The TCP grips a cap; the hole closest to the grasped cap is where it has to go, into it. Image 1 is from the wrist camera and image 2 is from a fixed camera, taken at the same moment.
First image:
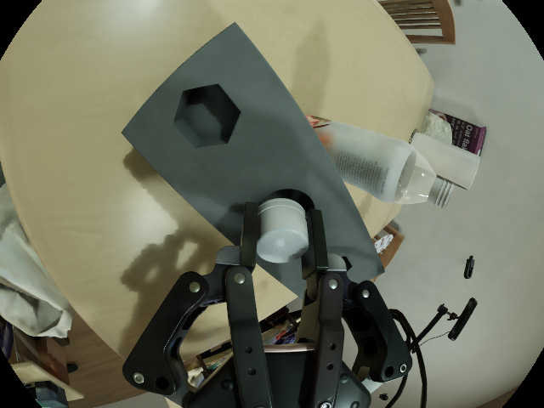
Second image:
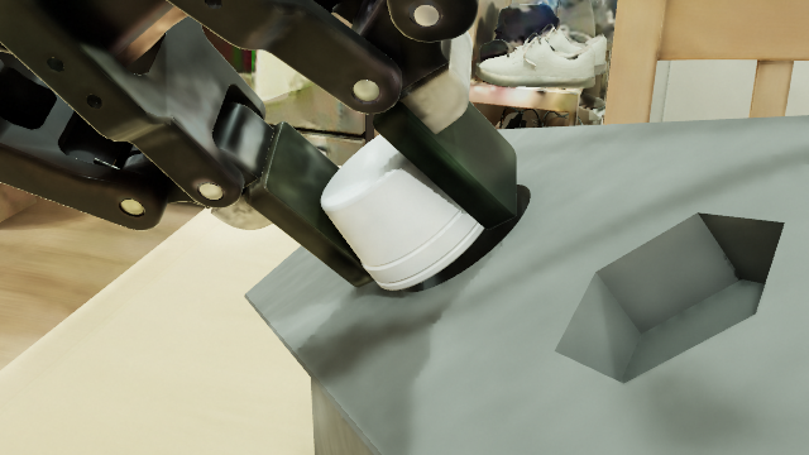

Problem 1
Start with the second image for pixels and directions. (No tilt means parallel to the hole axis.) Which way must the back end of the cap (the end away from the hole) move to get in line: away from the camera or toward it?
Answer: Away from the camera
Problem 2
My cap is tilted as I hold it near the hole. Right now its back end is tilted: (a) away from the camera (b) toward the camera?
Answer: b
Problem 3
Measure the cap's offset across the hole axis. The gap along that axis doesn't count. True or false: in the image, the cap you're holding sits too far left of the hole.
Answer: True
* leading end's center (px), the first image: (279, 218)
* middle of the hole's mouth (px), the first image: (286, 213)
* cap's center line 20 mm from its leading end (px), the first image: (281, 243)
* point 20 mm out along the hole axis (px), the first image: (289, 235)
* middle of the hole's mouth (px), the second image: (462, 236)
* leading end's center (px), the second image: (435, 238)
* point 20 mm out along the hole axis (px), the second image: (408, 167)
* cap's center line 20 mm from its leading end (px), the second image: (380, 171)
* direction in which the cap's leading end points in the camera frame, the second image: [0.60, 0.72, 0.35]
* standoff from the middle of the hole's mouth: 3.4 mm
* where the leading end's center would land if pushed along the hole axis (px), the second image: (444, 249)
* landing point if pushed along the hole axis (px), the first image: (278, 215)
